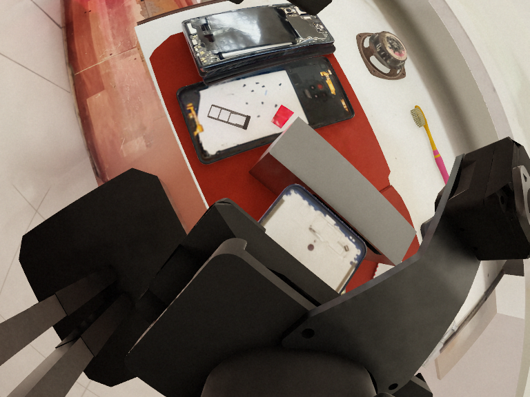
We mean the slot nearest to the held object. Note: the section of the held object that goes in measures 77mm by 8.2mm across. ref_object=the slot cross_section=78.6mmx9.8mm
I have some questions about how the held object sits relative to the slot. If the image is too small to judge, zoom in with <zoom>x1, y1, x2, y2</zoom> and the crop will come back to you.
<zoom>250, 60, 460, 270</zoom>
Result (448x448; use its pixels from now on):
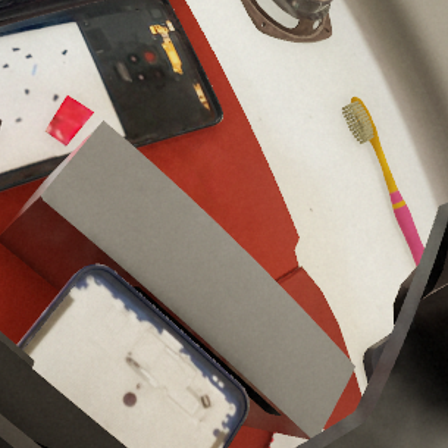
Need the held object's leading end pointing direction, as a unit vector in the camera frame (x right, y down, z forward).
[0.61, -0.74, 0.27]
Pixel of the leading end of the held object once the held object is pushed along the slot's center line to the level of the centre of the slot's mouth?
[183, 319]
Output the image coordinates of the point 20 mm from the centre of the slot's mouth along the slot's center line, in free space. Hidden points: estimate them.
[180, 400]
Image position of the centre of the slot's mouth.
[209, 355]
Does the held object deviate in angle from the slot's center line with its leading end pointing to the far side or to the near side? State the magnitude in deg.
4° to the far side
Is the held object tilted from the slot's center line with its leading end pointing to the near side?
no
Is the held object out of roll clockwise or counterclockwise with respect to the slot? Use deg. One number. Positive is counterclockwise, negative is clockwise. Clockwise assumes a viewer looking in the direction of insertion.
4
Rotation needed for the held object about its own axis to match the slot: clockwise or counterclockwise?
clockwise
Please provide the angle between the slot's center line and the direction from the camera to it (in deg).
73
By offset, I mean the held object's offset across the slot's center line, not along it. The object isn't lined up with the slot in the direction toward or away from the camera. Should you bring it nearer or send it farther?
Farther
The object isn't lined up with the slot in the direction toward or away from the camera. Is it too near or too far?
Too near
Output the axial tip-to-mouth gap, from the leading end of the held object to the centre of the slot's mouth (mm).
4.7
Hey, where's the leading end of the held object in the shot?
[176, 330]
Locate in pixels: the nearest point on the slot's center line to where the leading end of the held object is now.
[202, 366]
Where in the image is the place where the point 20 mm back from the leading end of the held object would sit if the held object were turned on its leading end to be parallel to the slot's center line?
[143, 379]
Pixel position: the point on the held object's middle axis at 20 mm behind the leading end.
[143, 378]
